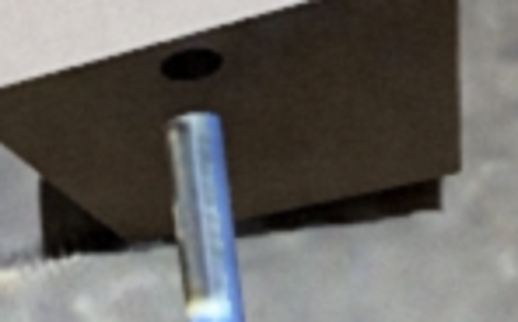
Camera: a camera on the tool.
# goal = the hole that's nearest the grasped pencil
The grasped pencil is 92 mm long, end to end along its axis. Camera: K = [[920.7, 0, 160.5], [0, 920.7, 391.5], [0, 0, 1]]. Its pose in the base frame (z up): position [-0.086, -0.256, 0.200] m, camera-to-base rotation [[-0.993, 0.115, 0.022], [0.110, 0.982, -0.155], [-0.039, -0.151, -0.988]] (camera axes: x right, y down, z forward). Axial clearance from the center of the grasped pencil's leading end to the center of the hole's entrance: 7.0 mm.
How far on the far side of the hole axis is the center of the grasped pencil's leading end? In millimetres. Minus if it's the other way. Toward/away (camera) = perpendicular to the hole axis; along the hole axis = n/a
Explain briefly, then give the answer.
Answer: Leading end at (191, 122), hole at (190, 65)
Gap along the axis ≈ 7.0 mm
Pushed straight in, it lands at (186, 77)
Its miss has a component of 11.9 px further from the camera
Scale that way ≈ 3.4 px/mm
Offset = 11.9 / 3.4 = 3.5 mm
So: 3.5
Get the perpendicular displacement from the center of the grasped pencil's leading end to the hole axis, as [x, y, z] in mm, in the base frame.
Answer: [-0.7, 0.0, 3.6]
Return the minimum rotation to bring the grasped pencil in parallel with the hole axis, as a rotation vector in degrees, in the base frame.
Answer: [9, 0, 0]
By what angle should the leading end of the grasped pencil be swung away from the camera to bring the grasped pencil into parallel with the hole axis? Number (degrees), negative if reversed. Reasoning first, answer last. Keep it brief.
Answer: If it were straight, the grasped pencil would be seen about 65° from end-on
It's seen about 74° from end-on
Its rear end leans 74 - 65 = 9° further from the camera, so its leading end points nearer to the camera
So: 9
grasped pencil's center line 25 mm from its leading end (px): (212, 293)
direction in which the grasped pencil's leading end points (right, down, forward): [-0.12, -0.99, 0.00]
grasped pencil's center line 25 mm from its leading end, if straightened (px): (212, 288)
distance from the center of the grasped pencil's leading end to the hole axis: 3.6 mm
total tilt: 9 degrees
